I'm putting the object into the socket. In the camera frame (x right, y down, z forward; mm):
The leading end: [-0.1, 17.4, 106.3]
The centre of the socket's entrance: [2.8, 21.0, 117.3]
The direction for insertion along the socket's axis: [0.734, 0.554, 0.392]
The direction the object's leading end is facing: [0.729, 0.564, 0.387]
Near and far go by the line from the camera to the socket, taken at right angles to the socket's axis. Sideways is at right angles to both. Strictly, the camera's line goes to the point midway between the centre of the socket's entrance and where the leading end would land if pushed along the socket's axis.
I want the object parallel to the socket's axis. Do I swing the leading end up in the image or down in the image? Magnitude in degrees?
up, 1°
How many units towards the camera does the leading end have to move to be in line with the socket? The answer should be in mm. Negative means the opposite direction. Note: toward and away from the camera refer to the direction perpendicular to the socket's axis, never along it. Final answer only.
-8.4
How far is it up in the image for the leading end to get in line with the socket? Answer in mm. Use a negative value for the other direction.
0.2
